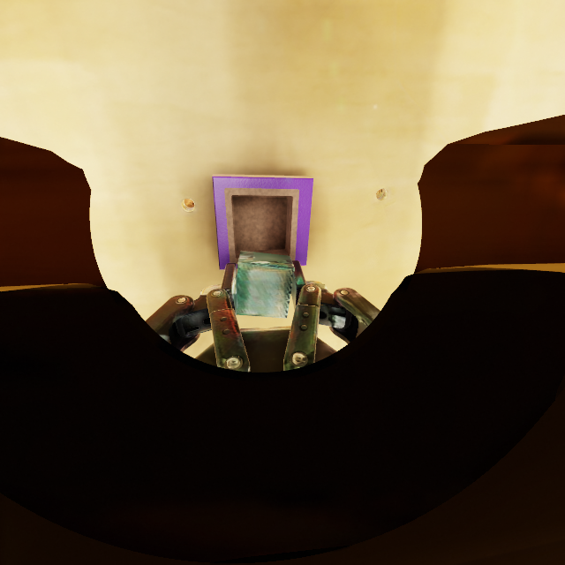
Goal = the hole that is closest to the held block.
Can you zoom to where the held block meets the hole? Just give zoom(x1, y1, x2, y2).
zoom(140, 110, 400, 370)
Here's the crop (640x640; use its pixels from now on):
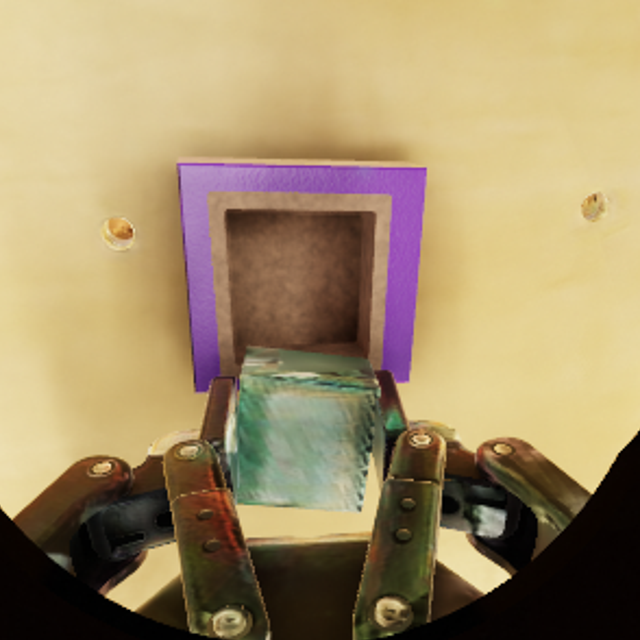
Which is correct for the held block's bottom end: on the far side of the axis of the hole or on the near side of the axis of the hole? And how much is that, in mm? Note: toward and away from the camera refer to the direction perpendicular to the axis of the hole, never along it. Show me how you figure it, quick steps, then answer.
Leading end at [302, 410], hole at [302, 290]
Gap along the axis ≈ 6.6 mm
Pushed straight in, it lands at [299, 402]
Its miss has a component of 102.6 px to the far side
Scale that way ≈ 3.0 px/mm
Offset = 102.6 / 3.0 = 34.2 mm
Final answer: Far side, 34.2 mm
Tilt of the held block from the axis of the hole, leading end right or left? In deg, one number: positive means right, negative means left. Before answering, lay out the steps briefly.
Leading end at [302, 410]
20 mm back along its center line: [303, 438]
If it were straight, that would be at [312, 439]
The difference has a component of 7.9 px left
At about 3.45 px/mm, that's 7.9 / 3.45 = 2.3 mm
Its rear end leans asin(2.3 / 20) = 7° that way, so its leading end points right
Final answer: +7
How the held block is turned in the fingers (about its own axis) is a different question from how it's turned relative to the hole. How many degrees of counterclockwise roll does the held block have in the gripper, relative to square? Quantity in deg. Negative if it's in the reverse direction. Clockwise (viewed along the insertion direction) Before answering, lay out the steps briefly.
Across its leading end, its midline runs from [242, 405] to [361, 415]
Square in the fingers, that would run from [242, 412] to [361, 408]
So it's rolled about 8° clockwise
Final answer: -8
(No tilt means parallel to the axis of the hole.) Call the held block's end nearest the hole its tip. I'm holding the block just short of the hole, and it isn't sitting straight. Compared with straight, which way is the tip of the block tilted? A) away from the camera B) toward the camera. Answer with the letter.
A
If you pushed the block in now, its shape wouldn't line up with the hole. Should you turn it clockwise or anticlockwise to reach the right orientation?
Turn it anticlockwise.
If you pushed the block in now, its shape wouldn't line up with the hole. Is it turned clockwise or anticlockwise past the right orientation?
It's turned clockwise past it.
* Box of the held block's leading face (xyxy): [238, 344, 369, 470]
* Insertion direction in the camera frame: [-0.21, -0.44, 0.87]
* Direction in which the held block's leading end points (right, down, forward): [-0.08, -0.42, 0.90]
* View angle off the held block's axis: 24 degrees
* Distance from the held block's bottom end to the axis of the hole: 37.0 mm
